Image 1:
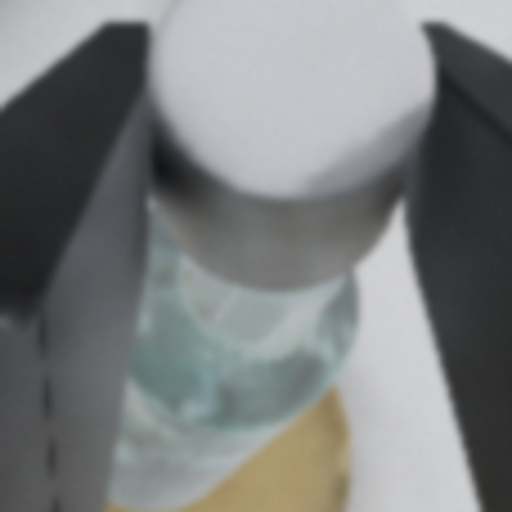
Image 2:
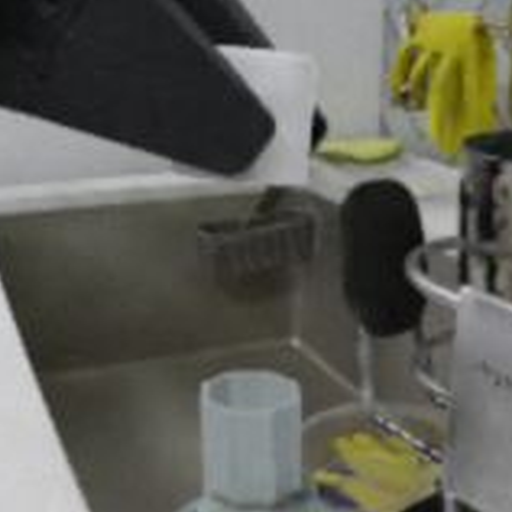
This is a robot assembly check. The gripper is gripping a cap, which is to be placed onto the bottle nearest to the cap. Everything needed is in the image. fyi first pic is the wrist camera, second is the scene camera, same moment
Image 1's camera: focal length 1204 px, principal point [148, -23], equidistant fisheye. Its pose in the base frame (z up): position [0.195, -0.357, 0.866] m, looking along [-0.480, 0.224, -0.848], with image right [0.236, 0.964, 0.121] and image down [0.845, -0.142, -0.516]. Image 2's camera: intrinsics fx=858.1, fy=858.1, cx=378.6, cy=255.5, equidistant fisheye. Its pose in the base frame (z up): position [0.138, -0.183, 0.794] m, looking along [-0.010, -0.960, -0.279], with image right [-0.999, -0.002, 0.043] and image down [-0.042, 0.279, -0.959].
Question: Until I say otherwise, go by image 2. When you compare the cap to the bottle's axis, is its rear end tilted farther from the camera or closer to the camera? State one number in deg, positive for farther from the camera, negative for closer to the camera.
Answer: 7
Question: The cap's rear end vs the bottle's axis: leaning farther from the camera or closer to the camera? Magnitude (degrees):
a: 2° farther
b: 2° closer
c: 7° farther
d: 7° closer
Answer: c
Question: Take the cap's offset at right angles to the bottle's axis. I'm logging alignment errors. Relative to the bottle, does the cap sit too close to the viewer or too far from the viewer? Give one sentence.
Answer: It sits too far from the viewer.
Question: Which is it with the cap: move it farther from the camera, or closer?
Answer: Move it closer to the camera, 11 mm.
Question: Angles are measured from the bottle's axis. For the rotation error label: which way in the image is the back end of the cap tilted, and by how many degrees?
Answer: Right, 5°
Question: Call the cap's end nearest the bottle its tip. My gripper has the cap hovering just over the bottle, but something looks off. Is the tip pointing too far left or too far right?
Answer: Too far left.
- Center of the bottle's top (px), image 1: [286, 239]
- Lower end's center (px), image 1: [275, 174]
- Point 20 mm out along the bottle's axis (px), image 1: [328, 177]
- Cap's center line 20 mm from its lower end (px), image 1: [291, 70]
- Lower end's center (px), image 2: [238, 178]
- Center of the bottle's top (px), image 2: [250, 391]
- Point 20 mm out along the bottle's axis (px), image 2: [249, 278]
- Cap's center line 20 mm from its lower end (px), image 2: [250, 59]
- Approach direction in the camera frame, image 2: [-0.04, 0.96, 0.28]
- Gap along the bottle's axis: 34 mm
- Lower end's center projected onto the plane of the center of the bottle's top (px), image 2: [239, 366]
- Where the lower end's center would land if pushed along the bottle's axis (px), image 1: [212, 282]
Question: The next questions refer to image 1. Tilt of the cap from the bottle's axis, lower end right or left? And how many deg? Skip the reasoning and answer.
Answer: Right, 9°
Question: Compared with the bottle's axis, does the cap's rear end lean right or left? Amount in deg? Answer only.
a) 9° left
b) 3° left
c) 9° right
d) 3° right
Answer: a
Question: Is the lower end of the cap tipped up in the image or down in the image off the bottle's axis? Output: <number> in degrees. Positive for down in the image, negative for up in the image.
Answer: 2
